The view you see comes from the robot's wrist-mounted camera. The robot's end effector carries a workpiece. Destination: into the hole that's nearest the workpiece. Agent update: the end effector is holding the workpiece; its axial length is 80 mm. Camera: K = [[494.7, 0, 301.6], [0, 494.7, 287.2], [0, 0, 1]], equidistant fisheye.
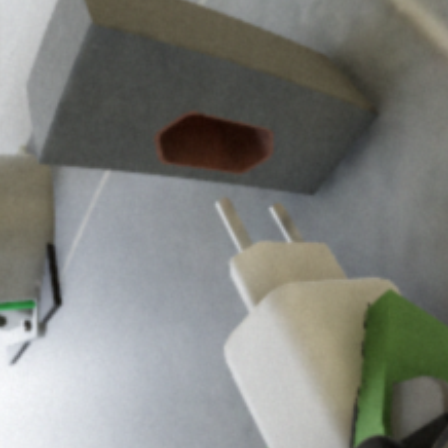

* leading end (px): (250, 205)
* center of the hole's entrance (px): (218, 145)
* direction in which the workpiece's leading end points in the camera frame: [-0.46, -0.81, 0.37]
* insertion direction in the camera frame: [-0.46, -0.79, 0.41]
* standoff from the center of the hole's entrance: 11.5 mm
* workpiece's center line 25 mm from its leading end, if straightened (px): (294, 280)
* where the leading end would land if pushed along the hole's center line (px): (233, 175)

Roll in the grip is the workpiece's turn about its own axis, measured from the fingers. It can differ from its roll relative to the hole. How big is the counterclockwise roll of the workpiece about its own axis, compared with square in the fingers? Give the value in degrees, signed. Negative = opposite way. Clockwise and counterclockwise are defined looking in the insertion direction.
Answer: 0

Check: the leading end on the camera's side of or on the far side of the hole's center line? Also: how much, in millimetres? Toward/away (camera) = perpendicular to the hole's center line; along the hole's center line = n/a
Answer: 13.6 mm to the far side

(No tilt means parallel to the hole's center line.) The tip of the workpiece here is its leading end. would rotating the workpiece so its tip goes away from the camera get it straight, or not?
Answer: yes
